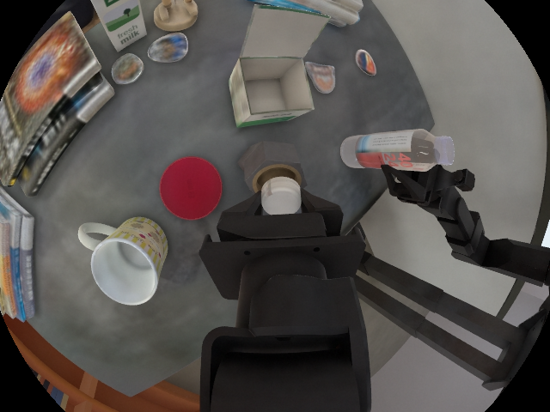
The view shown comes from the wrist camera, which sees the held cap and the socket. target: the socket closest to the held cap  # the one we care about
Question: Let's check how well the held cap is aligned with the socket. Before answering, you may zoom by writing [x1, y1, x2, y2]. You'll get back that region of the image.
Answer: [240, 130, 340, 230]
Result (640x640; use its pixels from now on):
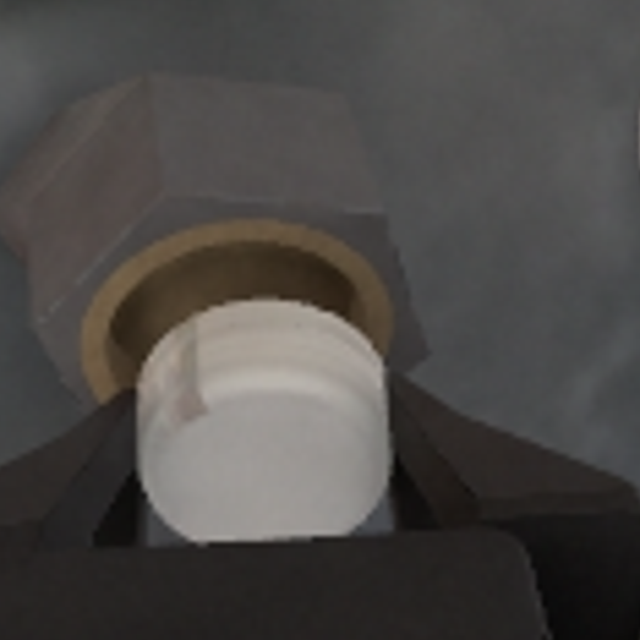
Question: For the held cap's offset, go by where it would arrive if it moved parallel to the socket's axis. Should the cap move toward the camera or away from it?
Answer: toward
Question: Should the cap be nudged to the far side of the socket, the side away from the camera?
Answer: No
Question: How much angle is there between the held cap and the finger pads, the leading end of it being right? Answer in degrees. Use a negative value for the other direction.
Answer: +0.3
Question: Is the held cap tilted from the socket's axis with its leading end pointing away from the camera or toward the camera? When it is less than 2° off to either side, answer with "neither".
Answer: Away
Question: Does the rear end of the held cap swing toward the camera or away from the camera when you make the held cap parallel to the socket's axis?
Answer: Away
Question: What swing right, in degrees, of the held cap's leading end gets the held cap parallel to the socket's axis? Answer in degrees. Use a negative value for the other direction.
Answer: -5.7
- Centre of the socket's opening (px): (237, 344)
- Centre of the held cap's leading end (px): (262, 394)
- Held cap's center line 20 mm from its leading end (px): (265, 478)
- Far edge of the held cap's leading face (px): (276, 481)
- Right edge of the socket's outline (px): (368, 321)
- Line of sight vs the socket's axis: 44.0°
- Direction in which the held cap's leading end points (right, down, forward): [0.00, -0.71, 0.70]
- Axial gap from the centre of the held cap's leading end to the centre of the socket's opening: 10.8 mm
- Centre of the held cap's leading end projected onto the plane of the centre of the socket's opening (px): (254, 350)
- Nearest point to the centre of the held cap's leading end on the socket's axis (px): (245, 388)
